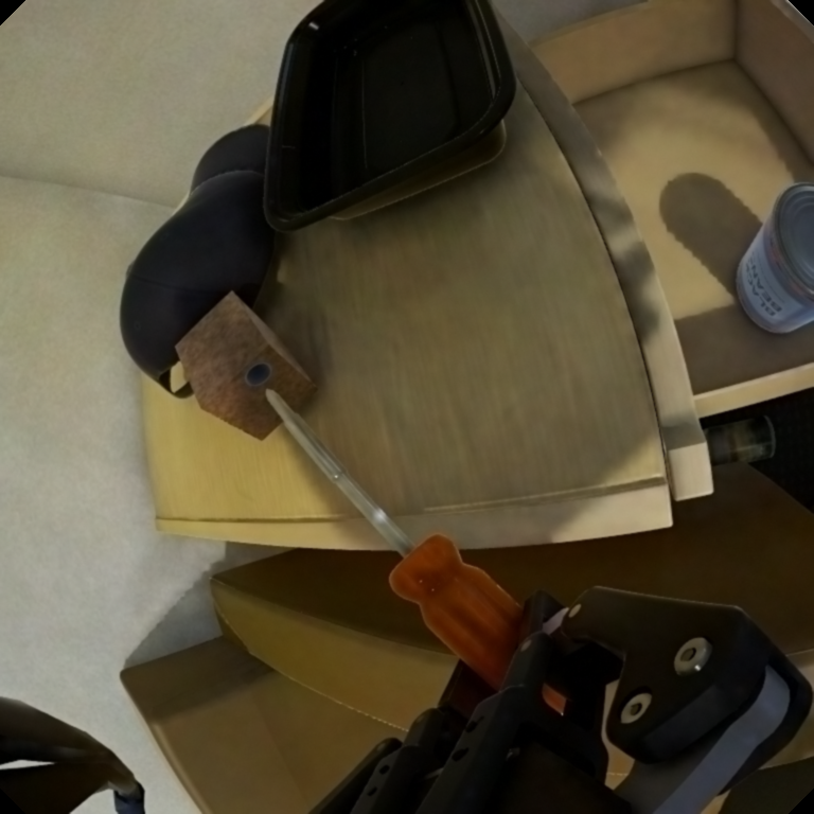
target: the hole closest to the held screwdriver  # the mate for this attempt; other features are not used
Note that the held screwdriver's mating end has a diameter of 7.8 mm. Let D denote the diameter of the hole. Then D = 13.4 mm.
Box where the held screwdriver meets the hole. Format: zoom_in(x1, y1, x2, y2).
zoom_in(190, 320, 320, 450)
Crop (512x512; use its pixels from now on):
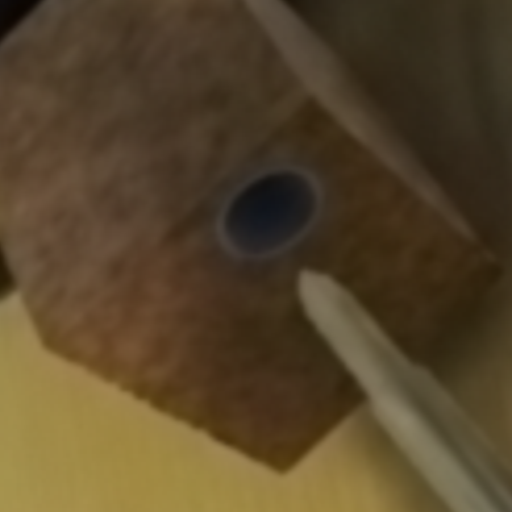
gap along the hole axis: 15.9 mm
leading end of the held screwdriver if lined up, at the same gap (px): (321, 293)
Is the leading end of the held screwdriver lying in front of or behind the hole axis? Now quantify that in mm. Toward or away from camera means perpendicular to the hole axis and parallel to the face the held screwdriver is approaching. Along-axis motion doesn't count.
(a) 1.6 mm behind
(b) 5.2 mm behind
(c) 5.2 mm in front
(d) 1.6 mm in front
c
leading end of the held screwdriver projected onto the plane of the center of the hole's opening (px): (252, 192)
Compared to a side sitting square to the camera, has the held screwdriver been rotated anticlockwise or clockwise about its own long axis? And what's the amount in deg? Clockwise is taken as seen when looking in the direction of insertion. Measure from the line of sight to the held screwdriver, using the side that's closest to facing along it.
23.6° anticlockwise
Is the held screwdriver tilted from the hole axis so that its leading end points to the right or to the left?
left
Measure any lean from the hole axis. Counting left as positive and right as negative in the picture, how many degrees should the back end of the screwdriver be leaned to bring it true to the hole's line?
4.8°
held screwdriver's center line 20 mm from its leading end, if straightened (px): (378, 387)
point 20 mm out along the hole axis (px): (336, 315)
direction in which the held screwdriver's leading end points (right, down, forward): [-0.68, -0.63, 0.37]
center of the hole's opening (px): (270, 213)
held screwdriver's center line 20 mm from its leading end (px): (391, 380)
